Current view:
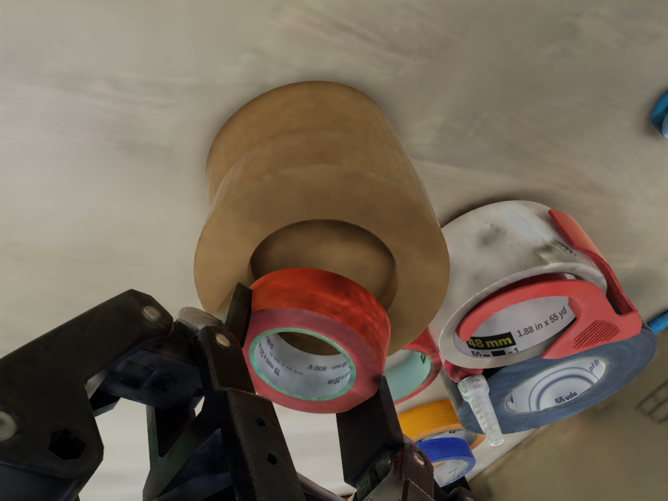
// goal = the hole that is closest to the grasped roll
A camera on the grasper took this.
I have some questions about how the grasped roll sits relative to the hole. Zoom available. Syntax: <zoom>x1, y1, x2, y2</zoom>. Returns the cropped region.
<zoom>180, 130, 480, 430</zoom>
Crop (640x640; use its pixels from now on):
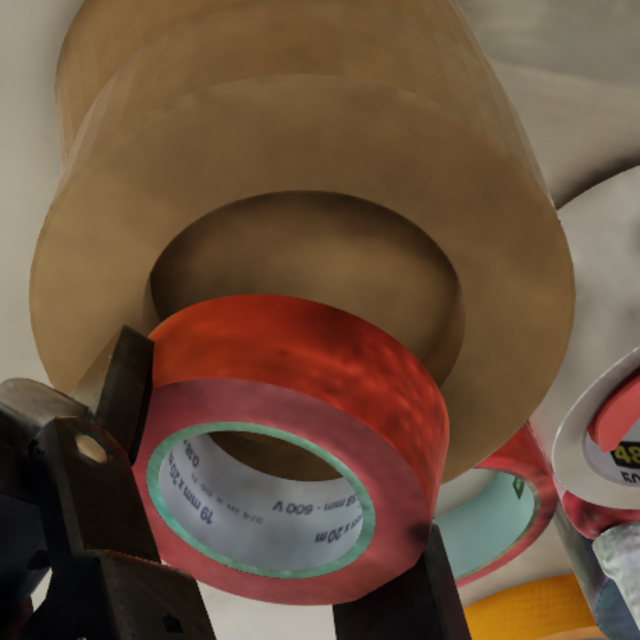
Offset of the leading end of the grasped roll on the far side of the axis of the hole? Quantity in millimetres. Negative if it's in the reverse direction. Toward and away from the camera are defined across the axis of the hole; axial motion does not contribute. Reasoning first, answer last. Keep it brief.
Leading end at [288, 413], hole at [303, 327]
Gap along the axis ≈ 8.6 mm
Pushed straight in, it lands at [289, 380]
Its miss has a component of 52.8 px farther from the camera
Scale that way ≈ 4.67 px/mm
Offset = 52.8 / 4.67 = 11.3 mm
Answer: 11.3
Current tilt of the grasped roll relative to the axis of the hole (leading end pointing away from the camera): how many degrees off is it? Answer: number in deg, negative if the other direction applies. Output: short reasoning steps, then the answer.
Leading end at [288, 413]
10 mm back along its center line: [275, 458]
If it were straight, that would be at [288, 456]
The difference has a component of 3.8 px farther from the camera
At about 4.67 px/mm, that's 3.8 / 4.67 = 0.8 mm
Its rear end leans asin(0.8 / 10) = 5° that way, so its leading end points closer to the camera
Answer: -5
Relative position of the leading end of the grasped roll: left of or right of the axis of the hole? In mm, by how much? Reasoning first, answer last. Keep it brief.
Leading end at [288, 413], hole at [303, 327]
Gap along the axis ≈ 8.6 mm
Pushed straight in, it lands at [289, 380]
Its miss has a component of 14.1 px left
Scale that way ≈ 5.93 px/mm
Offset = 14.1 / 5.93 = 2.4 mm
Answer: Left, 2.4 mm
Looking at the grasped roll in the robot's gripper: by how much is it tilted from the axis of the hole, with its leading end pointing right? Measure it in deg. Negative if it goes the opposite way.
12
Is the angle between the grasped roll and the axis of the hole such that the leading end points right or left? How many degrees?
Right, 12°
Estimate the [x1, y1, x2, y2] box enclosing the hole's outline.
[141, 191, 465, 446]
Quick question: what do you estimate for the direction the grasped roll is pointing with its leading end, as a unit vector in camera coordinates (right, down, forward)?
[0.18, -0.60, 0.78]
